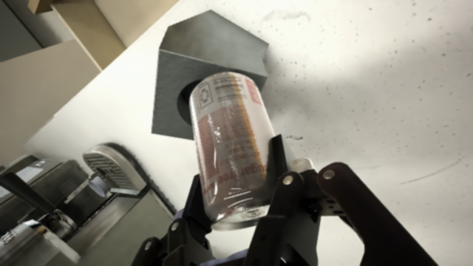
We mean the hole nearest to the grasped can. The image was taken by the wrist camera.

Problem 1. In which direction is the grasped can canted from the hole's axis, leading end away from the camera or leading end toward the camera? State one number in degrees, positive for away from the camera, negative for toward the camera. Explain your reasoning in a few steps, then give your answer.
Leading end at (222, 92)
50 mm back along its center line: (235, 142)
If it were straight, that would be at (224, 132)
The difference has a component of 12.2 px away from the camera
At about 1.02 px/mm, that's 12.2 / 1.02 = 12.0 mm
Its tail end leans asin(12.0 / 50) = 14° that way, so its leading end points toward the camera
Final answer: -14
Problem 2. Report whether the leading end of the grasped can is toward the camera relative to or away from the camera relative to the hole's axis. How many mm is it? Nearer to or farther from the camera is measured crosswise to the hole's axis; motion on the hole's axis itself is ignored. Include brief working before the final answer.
Leading end at (222, 92), hole at (209, 106)
Gap along the axis ≈ 7.5 mm
Pushed straight in, it lands at (222, 87)
Its miss has a component of 19.4 px toward the camera
Scale that way ≈ 0.93 px/mm
Offset = 19.4 / 0.93 = 20.9 mm
Final answer: toward, 20.9 mm
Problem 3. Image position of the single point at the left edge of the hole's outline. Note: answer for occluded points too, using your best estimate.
(177, 106)
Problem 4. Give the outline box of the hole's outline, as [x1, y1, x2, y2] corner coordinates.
[177, 78, 240, 130]
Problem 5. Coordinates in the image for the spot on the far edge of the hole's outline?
(210, 130)
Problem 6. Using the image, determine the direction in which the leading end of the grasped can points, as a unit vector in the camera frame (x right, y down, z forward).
[-0.22, -0.82, 0.52]
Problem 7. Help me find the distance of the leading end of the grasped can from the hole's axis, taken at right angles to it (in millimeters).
23.8 mm
